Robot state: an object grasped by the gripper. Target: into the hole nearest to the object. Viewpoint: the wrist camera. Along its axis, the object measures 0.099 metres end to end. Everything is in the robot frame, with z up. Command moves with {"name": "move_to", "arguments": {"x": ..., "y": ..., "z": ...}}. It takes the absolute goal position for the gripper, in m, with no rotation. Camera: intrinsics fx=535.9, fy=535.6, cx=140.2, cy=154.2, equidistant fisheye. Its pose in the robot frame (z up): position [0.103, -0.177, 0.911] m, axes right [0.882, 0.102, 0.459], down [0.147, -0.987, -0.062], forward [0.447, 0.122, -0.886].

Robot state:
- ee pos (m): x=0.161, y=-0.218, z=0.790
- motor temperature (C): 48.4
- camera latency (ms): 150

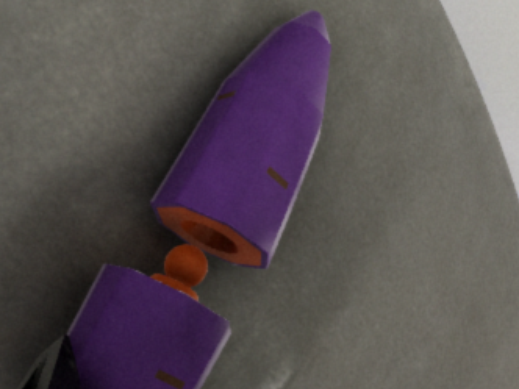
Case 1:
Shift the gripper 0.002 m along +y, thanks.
{"name": "move_to", "arguments": {"x": 0.161, "y": -0.216, "z": 0.790}}
